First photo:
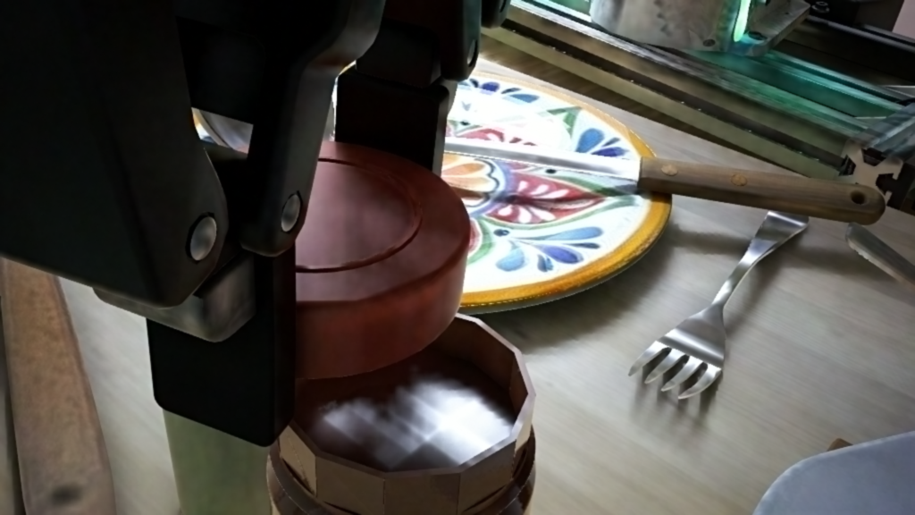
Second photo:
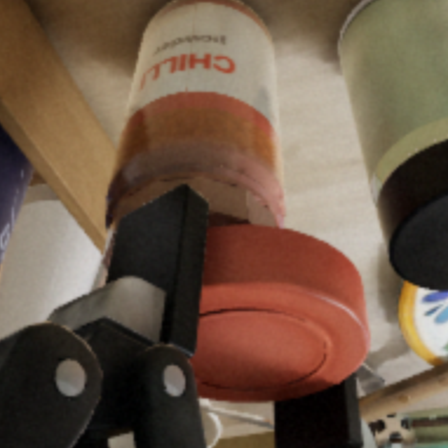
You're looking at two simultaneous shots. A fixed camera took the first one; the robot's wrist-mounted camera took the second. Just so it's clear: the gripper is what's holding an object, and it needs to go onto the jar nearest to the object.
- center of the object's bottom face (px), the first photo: (312, 277)
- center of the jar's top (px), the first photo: (405, 380)
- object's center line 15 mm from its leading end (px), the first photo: (313, 207)
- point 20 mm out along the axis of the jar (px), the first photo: (408, 294)
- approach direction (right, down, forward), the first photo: [-0.06, 0.83, 0.55]
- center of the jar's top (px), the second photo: (192, 267)
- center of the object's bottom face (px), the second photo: (248, 297)
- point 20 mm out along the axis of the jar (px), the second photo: (188, 331)
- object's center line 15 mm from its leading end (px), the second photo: (247, 355)
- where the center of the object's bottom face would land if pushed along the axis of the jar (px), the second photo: (247, 240)
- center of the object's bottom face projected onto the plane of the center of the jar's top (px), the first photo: (316, 353)
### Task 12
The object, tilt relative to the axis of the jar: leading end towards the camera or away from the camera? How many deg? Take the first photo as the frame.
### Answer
away, 1°
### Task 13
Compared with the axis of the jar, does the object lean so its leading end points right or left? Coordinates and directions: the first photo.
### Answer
left
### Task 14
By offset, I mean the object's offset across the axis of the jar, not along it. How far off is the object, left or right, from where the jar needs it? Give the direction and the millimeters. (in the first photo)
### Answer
17.1 mm left
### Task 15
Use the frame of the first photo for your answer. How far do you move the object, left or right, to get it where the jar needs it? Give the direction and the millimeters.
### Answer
17.1 mm right
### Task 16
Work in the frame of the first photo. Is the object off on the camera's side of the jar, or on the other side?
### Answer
the other side
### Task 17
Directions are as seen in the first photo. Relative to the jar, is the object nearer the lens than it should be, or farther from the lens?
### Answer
Farther
